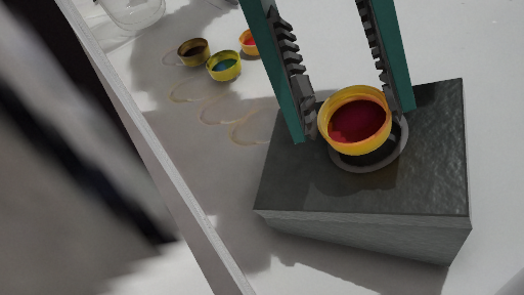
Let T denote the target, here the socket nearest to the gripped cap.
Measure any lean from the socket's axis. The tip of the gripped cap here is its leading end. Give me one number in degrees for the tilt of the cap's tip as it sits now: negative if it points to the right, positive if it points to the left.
+5°
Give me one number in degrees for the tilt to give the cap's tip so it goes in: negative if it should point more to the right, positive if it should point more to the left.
-5°
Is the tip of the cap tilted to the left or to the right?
The tip is tilted to the left.
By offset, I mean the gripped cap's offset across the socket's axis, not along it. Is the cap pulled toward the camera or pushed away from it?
pulled
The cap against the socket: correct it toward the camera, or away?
away
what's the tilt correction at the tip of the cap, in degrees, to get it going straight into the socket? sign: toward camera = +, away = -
+5°
